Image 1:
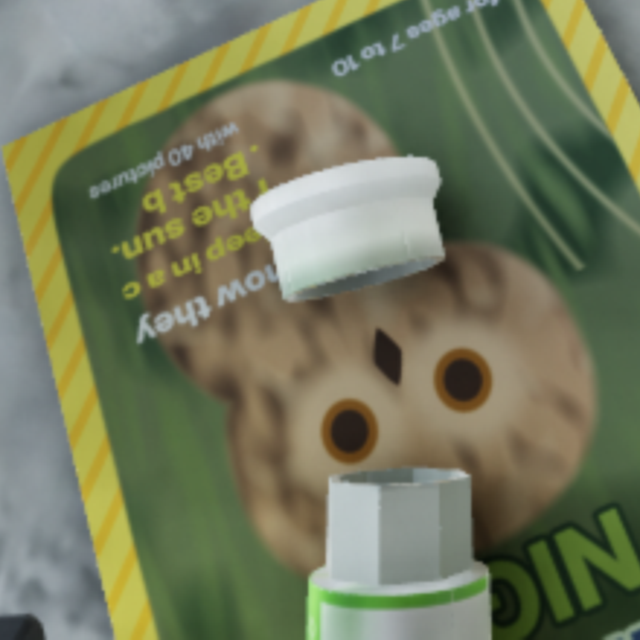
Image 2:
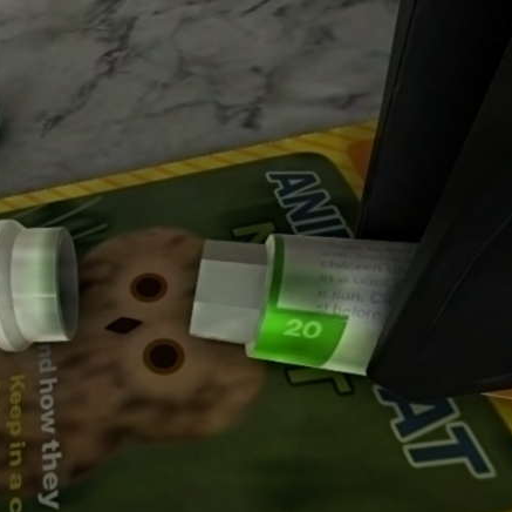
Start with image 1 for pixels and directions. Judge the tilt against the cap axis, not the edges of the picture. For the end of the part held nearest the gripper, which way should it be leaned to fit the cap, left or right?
right
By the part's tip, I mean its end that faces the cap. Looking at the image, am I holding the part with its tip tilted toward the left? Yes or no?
No
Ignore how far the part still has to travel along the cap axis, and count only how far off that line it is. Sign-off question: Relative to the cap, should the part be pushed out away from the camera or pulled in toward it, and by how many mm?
In toward the camera, 1.6 mm
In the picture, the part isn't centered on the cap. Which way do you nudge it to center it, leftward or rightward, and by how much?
Rightward, 1.8 mm
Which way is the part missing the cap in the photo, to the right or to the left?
It's missing it to the left.
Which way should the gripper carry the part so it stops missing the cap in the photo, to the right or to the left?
It should carry it to the right.
